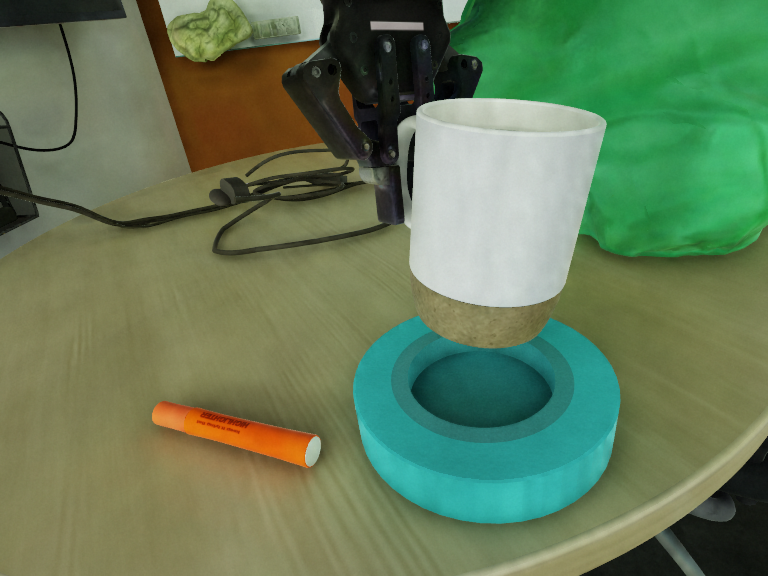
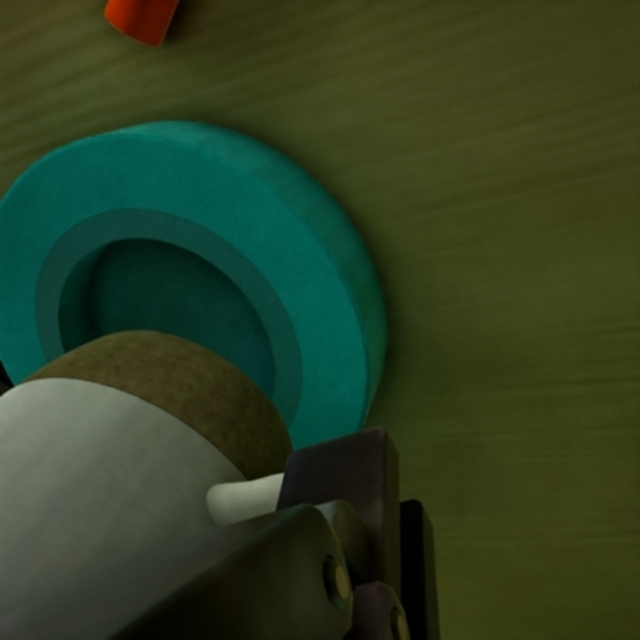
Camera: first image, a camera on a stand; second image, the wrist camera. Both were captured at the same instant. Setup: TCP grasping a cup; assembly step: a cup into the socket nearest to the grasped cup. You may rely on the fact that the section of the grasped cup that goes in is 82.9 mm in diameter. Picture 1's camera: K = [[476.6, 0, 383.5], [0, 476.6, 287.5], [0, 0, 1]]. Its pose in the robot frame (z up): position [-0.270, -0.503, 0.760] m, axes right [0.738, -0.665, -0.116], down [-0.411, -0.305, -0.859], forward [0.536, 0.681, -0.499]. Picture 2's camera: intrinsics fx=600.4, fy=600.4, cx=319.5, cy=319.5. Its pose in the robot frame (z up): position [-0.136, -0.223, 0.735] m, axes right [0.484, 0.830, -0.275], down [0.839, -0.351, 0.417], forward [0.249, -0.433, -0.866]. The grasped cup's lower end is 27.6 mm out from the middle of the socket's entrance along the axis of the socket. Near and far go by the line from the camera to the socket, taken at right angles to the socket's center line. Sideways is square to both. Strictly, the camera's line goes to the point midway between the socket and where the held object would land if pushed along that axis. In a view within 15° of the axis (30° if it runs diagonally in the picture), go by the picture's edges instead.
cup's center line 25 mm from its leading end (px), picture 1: (484, 275)
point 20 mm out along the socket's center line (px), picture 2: (131, 381)
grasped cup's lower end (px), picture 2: (182, 428)
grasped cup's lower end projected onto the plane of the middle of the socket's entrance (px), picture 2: (219, 382)
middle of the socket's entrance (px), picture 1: (479, 373)
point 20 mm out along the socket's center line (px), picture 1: (478, 345)

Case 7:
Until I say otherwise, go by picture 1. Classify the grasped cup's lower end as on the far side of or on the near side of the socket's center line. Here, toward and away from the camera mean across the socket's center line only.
far side

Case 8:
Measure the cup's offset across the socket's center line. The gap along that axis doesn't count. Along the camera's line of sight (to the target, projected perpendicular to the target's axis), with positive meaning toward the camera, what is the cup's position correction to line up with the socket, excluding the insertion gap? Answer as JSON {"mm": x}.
{"mm": 23.1}
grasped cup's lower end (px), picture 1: (478, 312)

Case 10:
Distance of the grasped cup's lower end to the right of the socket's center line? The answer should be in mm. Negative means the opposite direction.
0.5
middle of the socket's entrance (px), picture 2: (162, 353)
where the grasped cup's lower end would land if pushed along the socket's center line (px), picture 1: (479, 348)
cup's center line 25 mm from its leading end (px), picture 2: (139, 488)

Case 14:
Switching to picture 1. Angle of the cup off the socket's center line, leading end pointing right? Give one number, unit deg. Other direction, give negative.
-8

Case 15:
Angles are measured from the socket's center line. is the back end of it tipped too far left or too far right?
right
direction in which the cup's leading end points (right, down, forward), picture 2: [0.30, -0.53, 0.79]
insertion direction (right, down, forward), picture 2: [0.28, -0.42, 0.87]
